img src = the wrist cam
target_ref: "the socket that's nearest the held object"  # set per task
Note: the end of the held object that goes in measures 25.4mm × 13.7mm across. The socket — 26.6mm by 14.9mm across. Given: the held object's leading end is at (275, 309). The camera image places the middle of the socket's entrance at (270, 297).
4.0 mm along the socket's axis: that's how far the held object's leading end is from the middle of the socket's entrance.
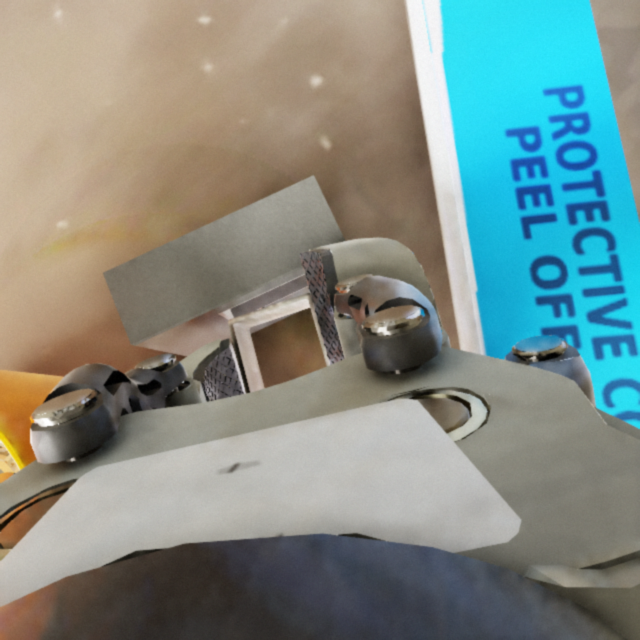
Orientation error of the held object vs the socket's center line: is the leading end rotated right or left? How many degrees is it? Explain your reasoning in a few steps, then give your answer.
Leading end at (275, 309)
20 mm back along its center line: (294, 375)
If it were straight, that would be at (303, 372)
The difference has a component of 9.9 px left
At about 3.52 px/mm, that's 9.9 / 3.52 = 2.8 mm
Its rear end leans asin(2.8 / 20) = 8° that way, so its leading end points right
Final answer: right, 8 degrees
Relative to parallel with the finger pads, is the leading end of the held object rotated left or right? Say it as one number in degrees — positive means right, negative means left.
-1
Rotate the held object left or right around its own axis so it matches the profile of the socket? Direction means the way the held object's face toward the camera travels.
right
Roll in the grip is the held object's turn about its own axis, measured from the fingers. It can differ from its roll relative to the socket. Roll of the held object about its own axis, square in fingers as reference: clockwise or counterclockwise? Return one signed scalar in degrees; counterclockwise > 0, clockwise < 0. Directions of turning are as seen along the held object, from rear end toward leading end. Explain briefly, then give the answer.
Across its leading end, its midline runs from (235, 322) to (315, 295)
Square in the fingers, that would run from (233, 321) to (316, 297)
So it's rolled about 10° counterclockwise
Final answer: +10
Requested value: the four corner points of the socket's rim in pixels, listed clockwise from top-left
(222, 312), (309, 272), (313, 283), (234, 319)
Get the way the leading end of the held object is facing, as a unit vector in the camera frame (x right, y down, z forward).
[-0.28, -0.94, 0.17]
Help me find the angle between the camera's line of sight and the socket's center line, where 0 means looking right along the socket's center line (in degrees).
77 degrees
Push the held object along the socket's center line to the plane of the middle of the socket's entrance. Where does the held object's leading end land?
(269, 297)
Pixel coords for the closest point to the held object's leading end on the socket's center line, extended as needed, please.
(275, 309)
